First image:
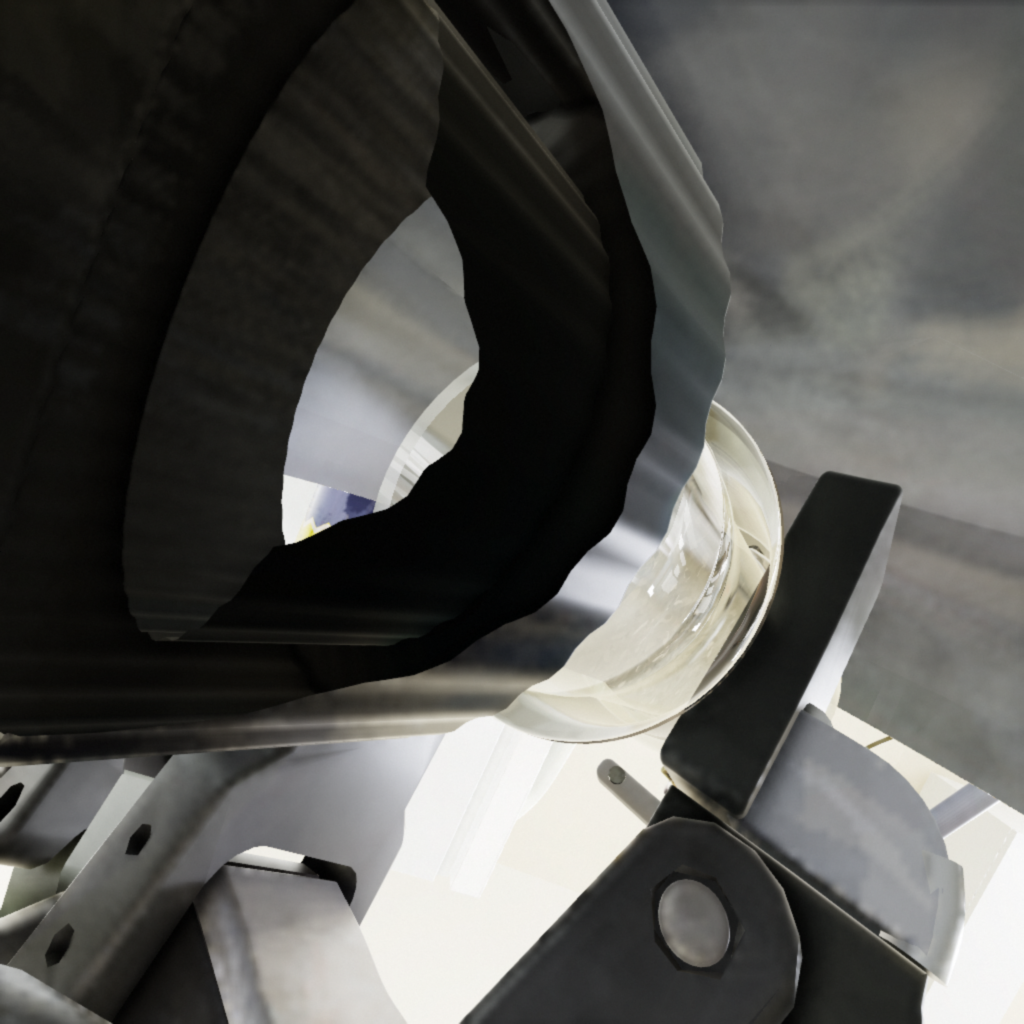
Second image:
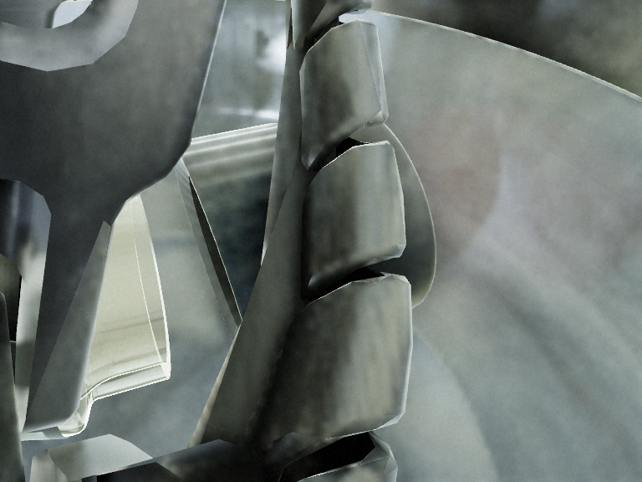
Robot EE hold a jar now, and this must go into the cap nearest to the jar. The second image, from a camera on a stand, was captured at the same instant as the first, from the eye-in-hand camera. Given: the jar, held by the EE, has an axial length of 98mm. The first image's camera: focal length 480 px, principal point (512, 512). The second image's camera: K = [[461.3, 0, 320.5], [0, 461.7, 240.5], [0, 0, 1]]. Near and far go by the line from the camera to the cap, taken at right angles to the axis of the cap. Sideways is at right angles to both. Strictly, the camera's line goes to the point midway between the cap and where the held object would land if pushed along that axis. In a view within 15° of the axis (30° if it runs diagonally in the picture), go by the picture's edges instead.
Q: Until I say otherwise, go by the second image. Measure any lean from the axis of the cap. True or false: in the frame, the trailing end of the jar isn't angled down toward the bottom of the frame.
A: True

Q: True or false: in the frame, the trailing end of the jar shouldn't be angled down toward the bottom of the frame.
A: False

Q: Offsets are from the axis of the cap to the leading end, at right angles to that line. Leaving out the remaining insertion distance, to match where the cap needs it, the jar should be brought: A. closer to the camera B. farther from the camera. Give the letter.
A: B

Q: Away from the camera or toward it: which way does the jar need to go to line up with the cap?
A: away

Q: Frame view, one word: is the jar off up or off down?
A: up

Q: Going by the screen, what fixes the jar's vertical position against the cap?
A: Bring it lower

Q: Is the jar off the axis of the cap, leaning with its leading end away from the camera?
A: Yes

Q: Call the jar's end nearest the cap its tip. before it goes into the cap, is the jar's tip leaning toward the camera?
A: no

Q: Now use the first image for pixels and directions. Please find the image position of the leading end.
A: (498, 479)

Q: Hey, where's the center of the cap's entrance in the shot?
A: (415, 406)

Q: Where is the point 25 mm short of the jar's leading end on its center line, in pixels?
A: (609, 568)

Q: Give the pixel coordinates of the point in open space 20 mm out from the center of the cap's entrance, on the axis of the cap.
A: (568, 480)

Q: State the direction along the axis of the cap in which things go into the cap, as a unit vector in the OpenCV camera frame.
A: [-0.64, -0.22, -0.73]

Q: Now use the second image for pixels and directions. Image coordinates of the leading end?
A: (148, 278)

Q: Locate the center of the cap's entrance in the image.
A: (212, 267)

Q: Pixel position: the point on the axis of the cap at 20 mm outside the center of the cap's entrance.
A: (93, 307)

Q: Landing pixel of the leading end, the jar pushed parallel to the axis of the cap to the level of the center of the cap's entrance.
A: (210, 257)

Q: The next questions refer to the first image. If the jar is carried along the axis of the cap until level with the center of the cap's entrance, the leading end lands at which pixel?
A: (402, 441)

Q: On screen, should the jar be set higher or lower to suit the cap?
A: higher

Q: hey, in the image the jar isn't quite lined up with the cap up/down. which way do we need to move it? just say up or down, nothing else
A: up
